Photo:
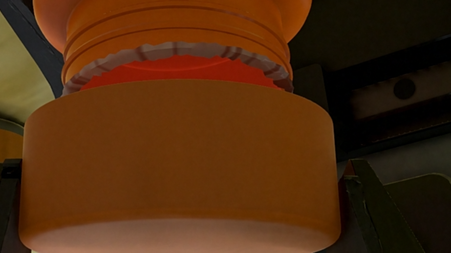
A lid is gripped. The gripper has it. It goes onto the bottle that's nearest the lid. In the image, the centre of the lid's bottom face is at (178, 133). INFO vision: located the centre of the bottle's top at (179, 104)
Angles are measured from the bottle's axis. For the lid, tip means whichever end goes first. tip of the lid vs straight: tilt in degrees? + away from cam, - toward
-6°
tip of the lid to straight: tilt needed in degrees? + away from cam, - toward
+6°
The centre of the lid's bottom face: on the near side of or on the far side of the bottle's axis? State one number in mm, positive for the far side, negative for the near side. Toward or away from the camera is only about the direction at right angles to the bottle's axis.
-3.3
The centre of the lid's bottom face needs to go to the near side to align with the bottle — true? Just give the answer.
No
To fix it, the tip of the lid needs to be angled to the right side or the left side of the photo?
It needs to be angled to the left side.
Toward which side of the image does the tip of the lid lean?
Right
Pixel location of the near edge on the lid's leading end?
(174, 77)
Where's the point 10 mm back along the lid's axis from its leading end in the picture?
(179, 192)
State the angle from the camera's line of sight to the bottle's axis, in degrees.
64°
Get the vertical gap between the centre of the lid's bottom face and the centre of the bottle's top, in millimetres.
6.9 mm
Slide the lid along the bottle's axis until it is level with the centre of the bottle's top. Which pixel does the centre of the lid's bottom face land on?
(176, 96)
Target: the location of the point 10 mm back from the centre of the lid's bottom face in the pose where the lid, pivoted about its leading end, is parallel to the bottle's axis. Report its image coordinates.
(181, 190)
